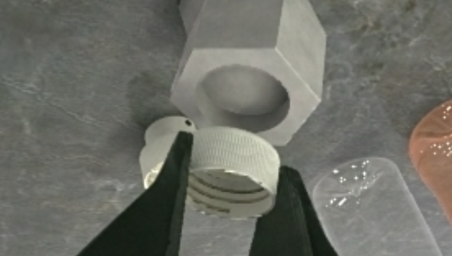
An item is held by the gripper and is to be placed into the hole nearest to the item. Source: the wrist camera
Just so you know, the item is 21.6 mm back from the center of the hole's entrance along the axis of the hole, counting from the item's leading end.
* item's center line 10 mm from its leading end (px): (224, 182)
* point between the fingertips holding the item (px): (214, 191)
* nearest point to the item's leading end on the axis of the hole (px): (230, 153)
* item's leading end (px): (230, 153)
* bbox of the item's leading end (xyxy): [181, 124, 279, 178]
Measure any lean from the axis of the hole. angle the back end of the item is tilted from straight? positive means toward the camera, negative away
-7°
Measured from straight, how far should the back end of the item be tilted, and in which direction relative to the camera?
7°, toward the camera
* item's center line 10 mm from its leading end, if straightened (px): (224, 180)
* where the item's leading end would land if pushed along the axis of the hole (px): (241, 101)
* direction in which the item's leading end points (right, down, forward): [0.18, -0.83, 0.53]
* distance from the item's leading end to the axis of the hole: 0.2 mm
